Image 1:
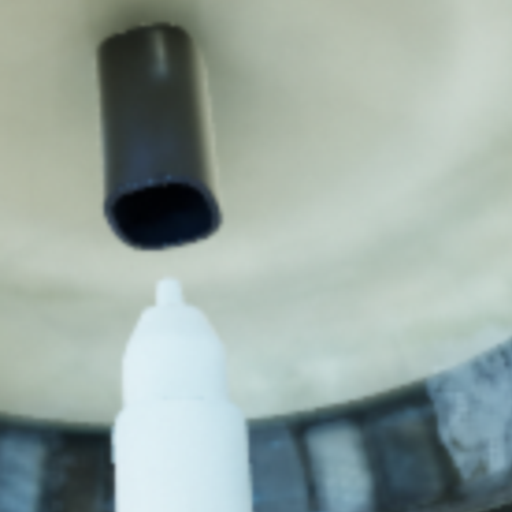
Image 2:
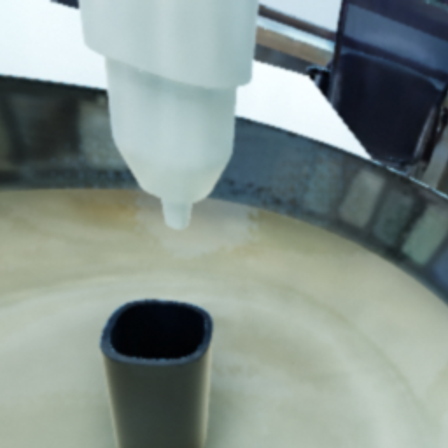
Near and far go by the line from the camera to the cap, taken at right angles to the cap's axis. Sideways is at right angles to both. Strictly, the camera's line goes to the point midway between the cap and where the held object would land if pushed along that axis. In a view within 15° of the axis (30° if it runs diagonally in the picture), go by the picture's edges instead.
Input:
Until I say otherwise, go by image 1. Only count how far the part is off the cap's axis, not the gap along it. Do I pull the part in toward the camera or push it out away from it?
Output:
Push it out away from the camera, 7.0 mm.
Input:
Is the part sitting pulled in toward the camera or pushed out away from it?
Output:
Pulled in toward the camera, 7.0 mm.
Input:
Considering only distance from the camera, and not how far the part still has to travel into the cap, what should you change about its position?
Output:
Move it farther from the camera
